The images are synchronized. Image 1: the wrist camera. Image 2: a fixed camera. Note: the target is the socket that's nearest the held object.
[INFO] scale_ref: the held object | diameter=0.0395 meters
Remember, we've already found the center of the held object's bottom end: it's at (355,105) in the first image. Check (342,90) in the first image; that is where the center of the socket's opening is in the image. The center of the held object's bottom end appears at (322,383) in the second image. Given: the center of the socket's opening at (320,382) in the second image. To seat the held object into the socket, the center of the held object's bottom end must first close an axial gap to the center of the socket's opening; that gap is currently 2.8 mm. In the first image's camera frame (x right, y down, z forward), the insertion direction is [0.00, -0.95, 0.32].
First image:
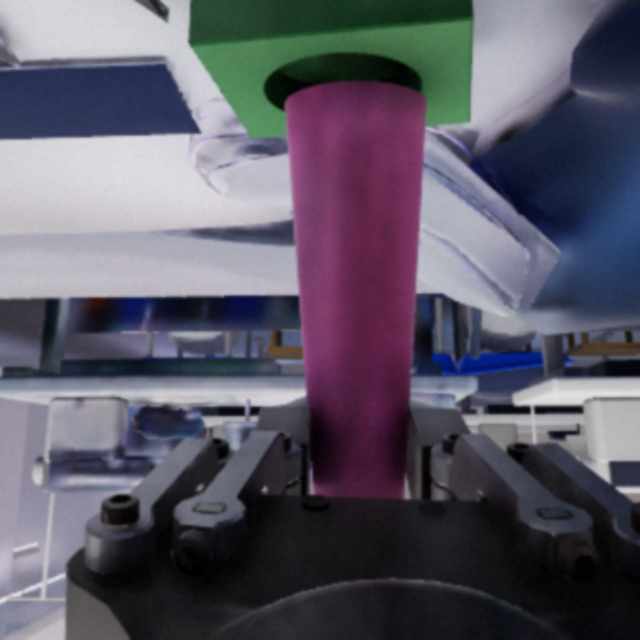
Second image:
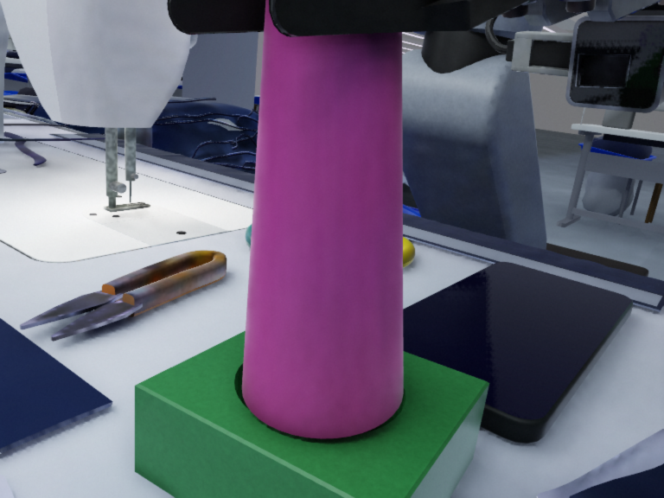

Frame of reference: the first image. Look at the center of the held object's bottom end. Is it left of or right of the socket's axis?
right

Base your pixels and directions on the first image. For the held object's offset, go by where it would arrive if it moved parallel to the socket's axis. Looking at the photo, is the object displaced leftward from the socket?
No

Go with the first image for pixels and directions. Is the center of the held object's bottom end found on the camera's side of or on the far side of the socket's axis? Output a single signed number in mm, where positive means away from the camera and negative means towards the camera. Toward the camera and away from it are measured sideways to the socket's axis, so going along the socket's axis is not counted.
3.7

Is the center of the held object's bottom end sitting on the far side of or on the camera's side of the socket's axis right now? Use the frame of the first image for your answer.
far side

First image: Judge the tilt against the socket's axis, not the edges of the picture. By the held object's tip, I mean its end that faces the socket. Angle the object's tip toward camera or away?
away
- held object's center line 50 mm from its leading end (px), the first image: (356,283)
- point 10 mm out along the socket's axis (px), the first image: (343,123)
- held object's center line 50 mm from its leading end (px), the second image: (328,186)
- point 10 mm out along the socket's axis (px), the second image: (324,348)
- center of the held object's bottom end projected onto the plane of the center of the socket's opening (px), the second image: (321,393)
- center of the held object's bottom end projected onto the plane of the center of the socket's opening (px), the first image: (355,95)

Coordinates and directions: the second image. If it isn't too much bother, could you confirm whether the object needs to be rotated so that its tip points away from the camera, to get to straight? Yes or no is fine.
No

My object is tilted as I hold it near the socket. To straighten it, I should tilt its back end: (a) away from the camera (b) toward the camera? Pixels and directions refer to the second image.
a
